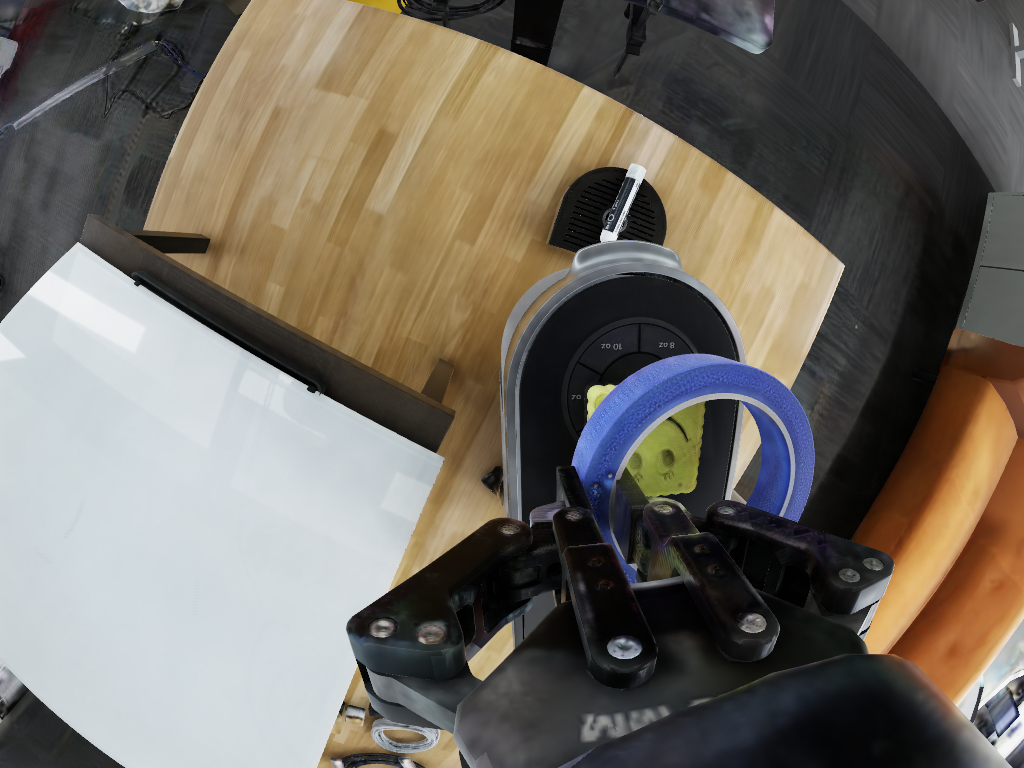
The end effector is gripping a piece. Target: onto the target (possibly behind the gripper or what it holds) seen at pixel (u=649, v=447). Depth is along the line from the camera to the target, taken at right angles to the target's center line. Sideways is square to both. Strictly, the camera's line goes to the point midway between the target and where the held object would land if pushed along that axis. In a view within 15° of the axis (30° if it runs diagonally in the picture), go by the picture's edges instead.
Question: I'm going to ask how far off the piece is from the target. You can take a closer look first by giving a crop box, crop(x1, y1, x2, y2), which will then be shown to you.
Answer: crop(560, 350, 870, 660)
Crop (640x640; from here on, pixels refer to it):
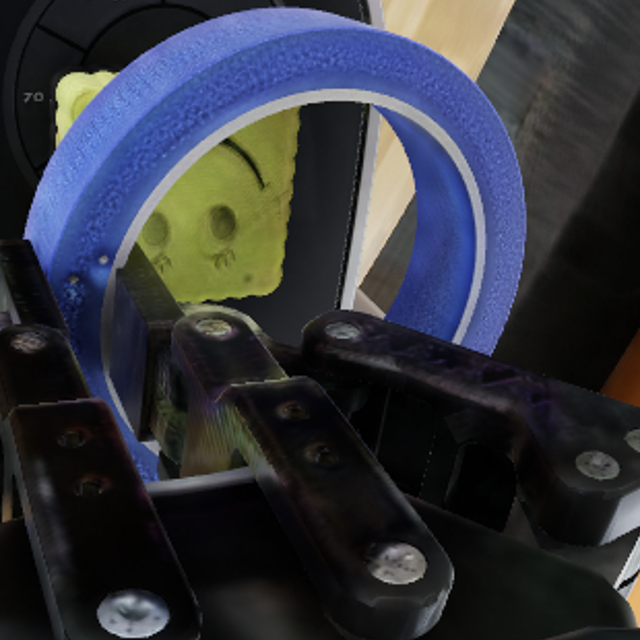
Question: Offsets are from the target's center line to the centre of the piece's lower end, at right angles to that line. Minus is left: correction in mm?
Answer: -4.5 mm
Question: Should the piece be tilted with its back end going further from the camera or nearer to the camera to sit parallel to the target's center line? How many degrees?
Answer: further, 3°
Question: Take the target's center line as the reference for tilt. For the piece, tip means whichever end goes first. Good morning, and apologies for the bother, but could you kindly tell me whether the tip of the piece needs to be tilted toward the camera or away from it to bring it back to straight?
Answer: Toward
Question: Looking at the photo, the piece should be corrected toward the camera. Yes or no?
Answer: Yes
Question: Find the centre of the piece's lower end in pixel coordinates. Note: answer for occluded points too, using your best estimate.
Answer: (261, 254)
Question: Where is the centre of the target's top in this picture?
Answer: (185, 201)
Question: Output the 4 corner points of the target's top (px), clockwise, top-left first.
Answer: (69, 90), (305, 79), (281, 295), (62, 318)
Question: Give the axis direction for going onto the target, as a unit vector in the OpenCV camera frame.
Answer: [-0.04, -0.25, 0.97]
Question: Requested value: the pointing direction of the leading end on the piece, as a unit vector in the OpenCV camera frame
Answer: [-0.02, -0.20, 0.98]
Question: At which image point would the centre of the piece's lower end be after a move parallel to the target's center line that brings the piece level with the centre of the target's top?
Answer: (245, 237)
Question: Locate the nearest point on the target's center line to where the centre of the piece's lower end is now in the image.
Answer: (199, 218)
